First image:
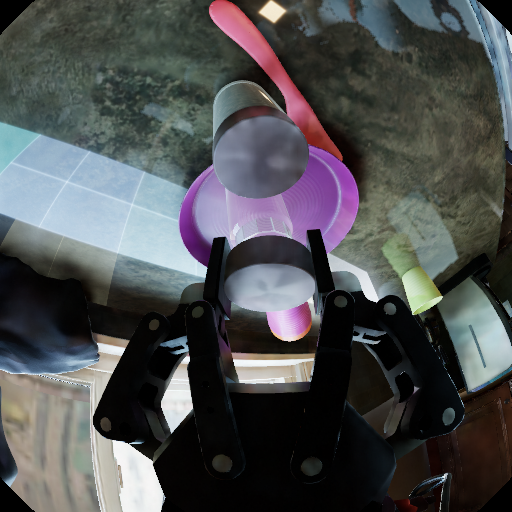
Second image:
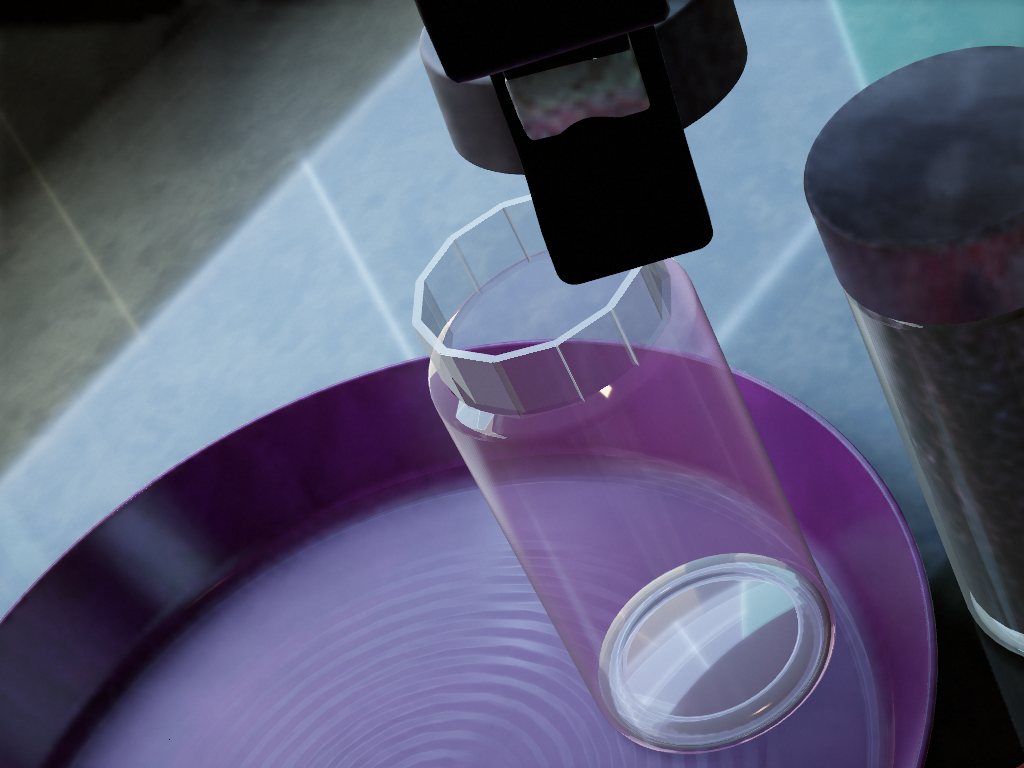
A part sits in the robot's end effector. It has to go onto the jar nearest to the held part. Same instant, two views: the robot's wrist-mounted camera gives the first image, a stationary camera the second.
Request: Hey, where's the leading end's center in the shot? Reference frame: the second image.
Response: (598,91)
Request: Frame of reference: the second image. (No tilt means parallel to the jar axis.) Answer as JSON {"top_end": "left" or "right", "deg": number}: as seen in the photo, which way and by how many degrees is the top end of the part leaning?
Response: {"top_end": "right", "deg": 5}
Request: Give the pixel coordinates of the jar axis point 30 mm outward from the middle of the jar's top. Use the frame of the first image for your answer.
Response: (274,292)
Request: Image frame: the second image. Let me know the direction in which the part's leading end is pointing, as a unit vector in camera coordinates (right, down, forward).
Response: [0.30, 0.80, 0.52]
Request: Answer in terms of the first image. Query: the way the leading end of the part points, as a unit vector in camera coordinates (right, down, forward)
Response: [0.01, -0.76, 0.64]
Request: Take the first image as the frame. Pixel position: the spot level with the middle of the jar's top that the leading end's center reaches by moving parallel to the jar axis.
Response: (261,229)
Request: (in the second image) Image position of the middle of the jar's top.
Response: (528,271)
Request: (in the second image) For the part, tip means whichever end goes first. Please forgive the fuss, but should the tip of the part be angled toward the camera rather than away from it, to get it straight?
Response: No
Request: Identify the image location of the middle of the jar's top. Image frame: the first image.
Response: (265,250)
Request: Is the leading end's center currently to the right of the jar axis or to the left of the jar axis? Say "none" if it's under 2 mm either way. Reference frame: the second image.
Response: right
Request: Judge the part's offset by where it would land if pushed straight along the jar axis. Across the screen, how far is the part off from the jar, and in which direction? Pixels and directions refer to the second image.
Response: 19.7 mm to the right
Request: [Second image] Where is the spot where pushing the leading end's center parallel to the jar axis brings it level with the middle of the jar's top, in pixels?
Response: (656,223)
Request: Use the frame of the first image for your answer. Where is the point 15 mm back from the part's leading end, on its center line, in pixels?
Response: (270,291)
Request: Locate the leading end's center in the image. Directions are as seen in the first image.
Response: (269,265)
